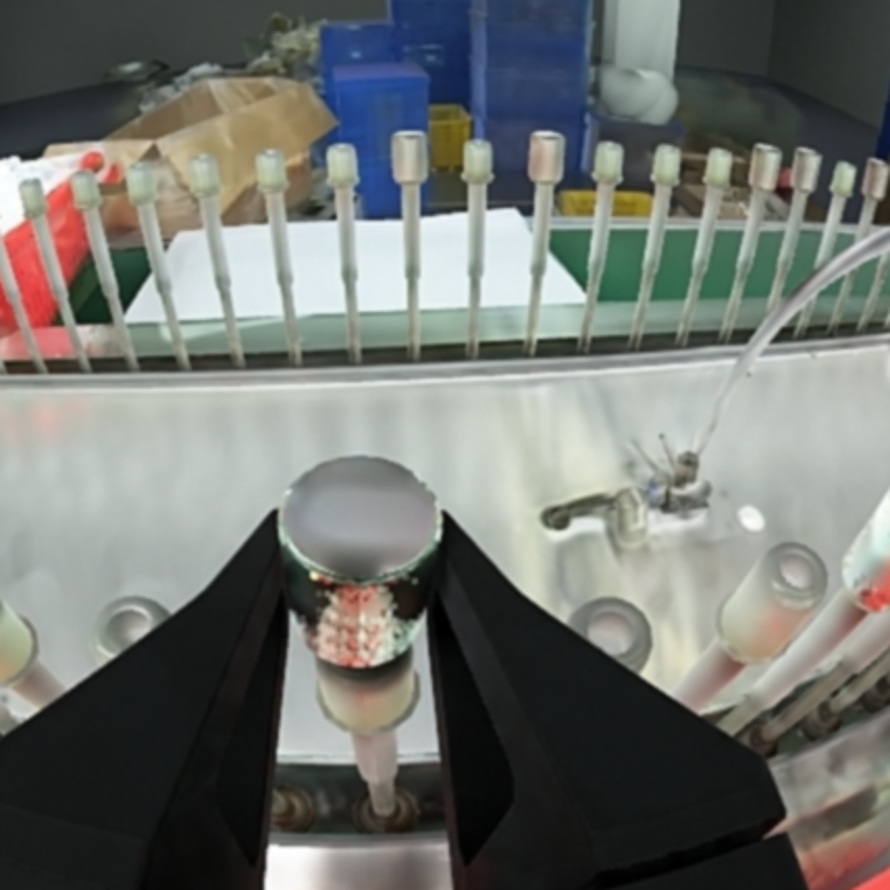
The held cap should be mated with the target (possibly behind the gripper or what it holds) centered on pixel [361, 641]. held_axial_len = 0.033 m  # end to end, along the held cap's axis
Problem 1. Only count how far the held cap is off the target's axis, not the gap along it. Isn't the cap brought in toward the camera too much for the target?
No
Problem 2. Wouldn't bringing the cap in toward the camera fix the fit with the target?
Yes
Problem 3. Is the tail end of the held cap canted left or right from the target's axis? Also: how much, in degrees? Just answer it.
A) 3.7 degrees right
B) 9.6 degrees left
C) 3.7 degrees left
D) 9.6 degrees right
A
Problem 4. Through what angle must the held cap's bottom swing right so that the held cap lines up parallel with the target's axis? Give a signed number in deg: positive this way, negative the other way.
3.7
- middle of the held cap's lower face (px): (357, 608)
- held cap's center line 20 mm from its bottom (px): (359, 554)
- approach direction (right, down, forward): [0.05, 0.82, 0.57]
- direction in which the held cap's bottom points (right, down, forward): [-0.02, 0.81, 0.58]
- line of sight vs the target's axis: 25.4 degrees
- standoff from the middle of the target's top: 6 mm
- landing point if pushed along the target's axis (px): (359, 621)
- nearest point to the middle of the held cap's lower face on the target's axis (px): (360, 629)
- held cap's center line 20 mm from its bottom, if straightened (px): (351, 553)
